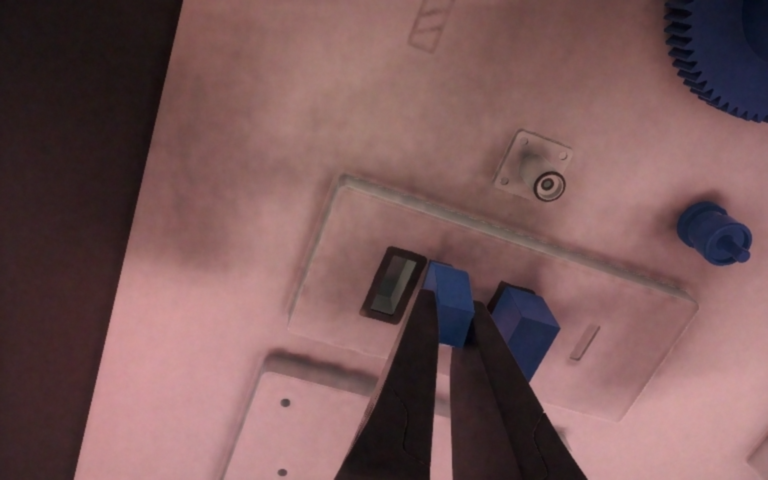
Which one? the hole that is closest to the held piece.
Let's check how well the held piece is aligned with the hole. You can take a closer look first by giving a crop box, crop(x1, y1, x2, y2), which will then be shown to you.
crop(360, 200, 550, 390)
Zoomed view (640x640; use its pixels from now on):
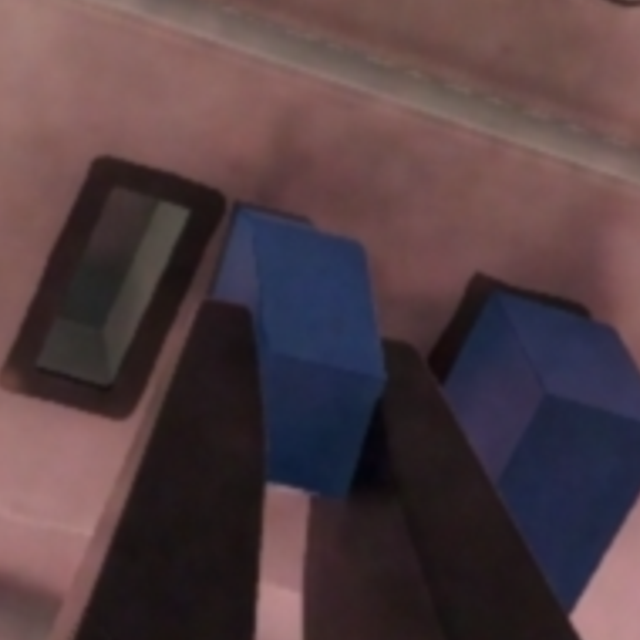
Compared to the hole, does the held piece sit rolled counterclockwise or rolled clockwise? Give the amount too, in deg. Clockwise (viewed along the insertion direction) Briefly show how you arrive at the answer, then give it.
Across its leading end, its midline runs from (203, 301) to (277, 318)
Matched to the hole, that would run from (204, 298) to (276, 321)
So it's rolled about 5° counterclockwise
Answer: Counterclockwise, 5°
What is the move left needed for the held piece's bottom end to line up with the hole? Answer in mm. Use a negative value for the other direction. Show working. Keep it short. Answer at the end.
Leading end at (241, 310), hole at (112, 291)
Gap along the axis ≈ 4.3 mm
Pushed straight in, it lands at (234, 284)
Its miss has a component of 121.3 px right
Scale that way ≈ 11.57 px/mm
Offset = 121.3 / 11.57 = 10.5 mm
Answer: +10.5
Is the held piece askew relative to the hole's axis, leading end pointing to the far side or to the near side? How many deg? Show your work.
If it were straight, the held piece would be seen about 32° from end-on
It's seen about 22° from end-on
Its tail end leans 32 - 22 = 10° to the near side, so its leading end points to the far side
Answer: Far side, 10°
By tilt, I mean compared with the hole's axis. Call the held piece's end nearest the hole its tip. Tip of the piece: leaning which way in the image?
Left
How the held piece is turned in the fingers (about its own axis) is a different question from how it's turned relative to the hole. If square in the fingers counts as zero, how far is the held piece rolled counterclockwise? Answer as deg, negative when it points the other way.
-1
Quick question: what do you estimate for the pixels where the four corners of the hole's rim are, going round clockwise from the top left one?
(112, 184), (195, 210), (111, 393), (31, 370)
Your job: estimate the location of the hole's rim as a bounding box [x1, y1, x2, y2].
[31, 184, 195, 393]
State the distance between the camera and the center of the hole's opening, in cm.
17.4 cm
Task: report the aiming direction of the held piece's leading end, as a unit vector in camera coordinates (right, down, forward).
[-0.11, -0.24, 0.96]
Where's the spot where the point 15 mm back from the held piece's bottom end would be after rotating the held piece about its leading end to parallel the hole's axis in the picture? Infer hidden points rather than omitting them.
(266, 408)
